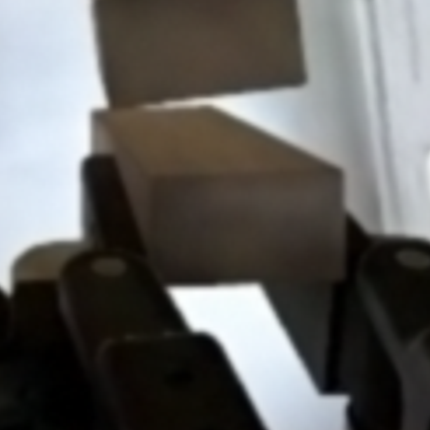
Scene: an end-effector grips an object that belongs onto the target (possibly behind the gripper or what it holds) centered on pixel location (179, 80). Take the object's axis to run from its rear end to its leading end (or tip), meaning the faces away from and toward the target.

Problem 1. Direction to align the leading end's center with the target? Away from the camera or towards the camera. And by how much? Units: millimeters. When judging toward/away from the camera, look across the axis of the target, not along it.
Unclear from this view: probably between 25.0 mm towards and 6.0 mm away. A closer look or another angle would help.

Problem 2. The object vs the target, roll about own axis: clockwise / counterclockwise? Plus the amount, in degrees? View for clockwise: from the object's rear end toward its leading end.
5 degrees clockwise

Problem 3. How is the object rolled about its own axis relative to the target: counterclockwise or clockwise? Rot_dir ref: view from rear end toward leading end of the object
clockwise

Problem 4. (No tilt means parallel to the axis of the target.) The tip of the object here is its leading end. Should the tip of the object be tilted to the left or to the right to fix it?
The tip should be tilted to the left.

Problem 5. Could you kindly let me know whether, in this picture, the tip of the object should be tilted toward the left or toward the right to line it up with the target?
The tip should be tilted toward the left.

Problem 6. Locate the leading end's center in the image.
(188, 131)

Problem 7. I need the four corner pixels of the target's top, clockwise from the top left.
(97, 76), (226, 59), (313, 86), (106, 113)

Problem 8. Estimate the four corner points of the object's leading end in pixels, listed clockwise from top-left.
(89, 108), (213, 104), (346, 168), (150, 175)

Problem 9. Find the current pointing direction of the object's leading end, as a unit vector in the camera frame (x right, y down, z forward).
[-0.03, -1.00, -0.07]

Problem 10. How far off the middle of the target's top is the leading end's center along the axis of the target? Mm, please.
8.5 mm

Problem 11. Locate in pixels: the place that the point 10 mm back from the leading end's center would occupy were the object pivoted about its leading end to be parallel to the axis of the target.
(196, 192)

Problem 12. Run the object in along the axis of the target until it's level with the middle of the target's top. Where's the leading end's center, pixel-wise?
(182, 80)
